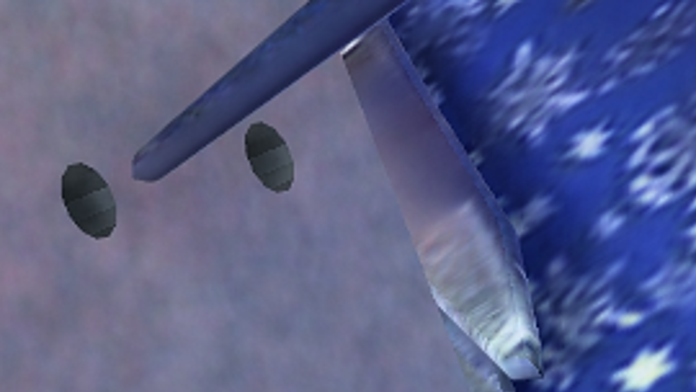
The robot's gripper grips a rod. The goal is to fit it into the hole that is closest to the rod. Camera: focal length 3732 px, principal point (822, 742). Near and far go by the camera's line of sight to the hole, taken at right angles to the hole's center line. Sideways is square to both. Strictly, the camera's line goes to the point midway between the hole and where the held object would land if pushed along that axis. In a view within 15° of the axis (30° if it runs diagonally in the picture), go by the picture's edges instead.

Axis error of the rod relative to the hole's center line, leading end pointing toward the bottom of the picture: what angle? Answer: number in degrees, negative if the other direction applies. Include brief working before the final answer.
Leading end at (132, 178)
10 mm back along its center line: (250, 84)
If it were straight, that would be at (249, 127)
The difference has a component of 39.1 px toward the top of the picture
At about 16.12 px/mm, that's 39.1 / 16.12 = 2.4 mm
Its rear end leans asin(2.4 / 10) = 14° that way, so its leading end points toward the bottom of the picture
So: 14
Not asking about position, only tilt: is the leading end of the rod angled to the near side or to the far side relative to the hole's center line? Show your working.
If it were straight, the rod would be seen about 54° from end-on
It's seen about 74° from end-on
Its rear end leans 74 - 54 = 20° to the far side, so its leading end points to the near side
So: Near side
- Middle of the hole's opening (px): (89, 200)
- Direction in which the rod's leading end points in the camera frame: [-0.79, 0.57, 0.22]
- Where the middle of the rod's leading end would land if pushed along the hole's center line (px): (87, 198)
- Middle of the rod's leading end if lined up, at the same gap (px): (134, 181)
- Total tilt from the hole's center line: 24 degrees
